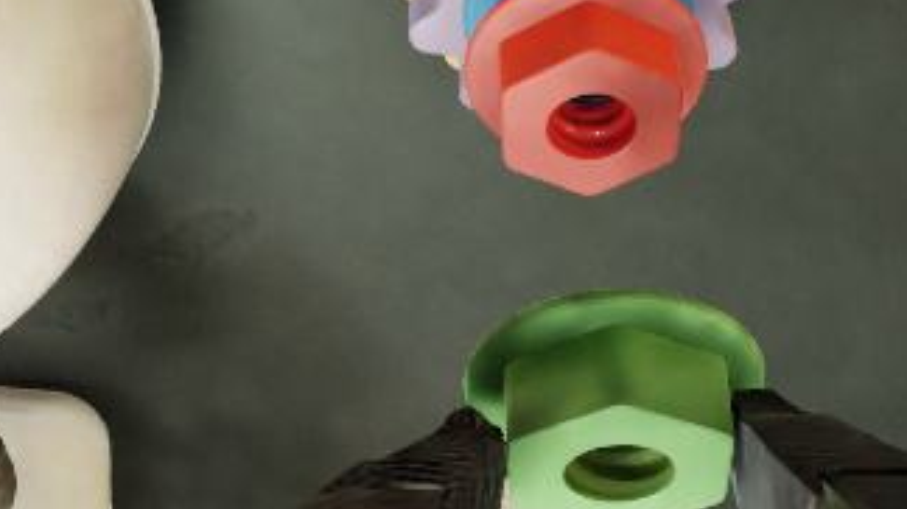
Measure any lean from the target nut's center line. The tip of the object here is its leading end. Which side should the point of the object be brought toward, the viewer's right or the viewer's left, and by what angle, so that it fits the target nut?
The viewer's left, 2°
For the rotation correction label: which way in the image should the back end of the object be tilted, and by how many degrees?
Right, 2°
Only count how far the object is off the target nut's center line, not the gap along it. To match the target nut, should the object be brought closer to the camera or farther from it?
Closer
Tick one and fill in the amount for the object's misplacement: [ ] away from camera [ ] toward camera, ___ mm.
Away from camera, 1.8 mm
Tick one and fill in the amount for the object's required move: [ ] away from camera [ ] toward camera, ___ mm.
Toward camera, 1.8 mm
